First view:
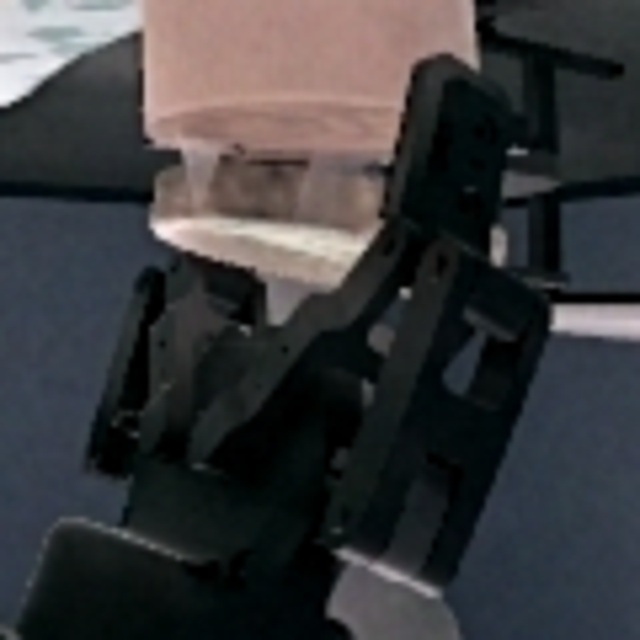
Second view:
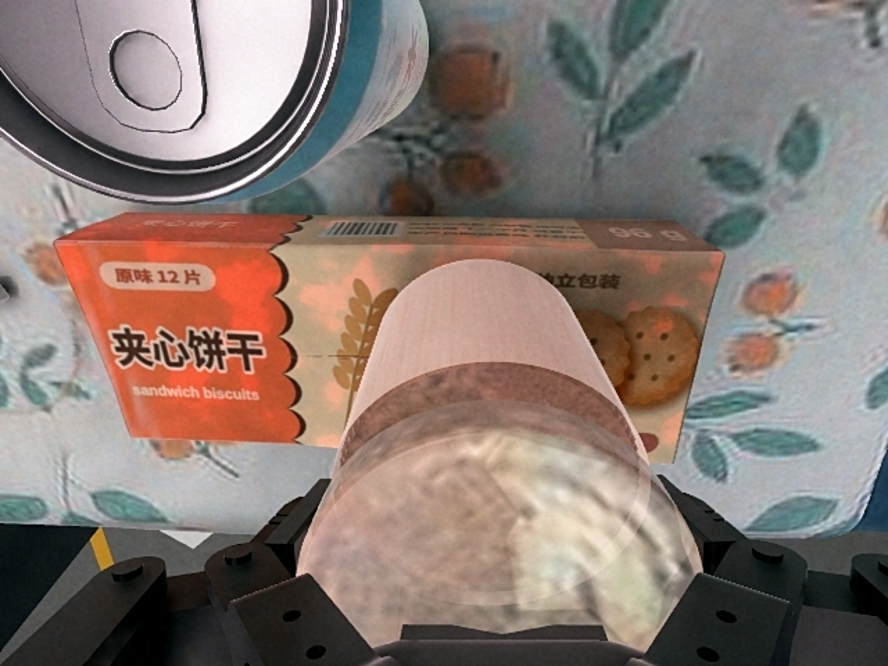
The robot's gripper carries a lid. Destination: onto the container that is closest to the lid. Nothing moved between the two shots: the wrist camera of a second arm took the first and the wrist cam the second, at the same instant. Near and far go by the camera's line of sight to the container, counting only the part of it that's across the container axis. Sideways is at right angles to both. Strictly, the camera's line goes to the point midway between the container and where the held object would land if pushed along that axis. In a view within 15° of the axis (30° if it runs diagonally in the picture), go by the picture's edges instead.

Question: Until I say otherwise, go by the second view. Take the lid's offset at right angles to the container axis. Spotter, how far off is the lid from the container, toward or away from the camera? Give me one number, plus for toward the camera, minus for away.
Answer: -4.1 mm
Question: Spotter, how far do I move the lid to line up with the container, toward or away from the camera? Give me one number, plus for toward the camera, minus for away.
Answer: +4.1 mm
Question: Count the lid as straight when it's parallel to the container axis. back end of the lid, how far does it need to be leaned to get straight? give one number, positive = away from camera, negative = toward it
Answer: +8.6°
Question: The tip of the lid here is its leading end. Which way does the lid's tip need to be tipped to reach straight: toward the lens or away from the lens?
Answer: Toward the lens, by 8.6°.
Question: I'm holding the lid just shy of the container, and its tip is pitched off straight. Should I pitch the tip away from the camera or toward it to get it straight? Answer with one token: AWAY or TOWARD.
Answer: TOWARD
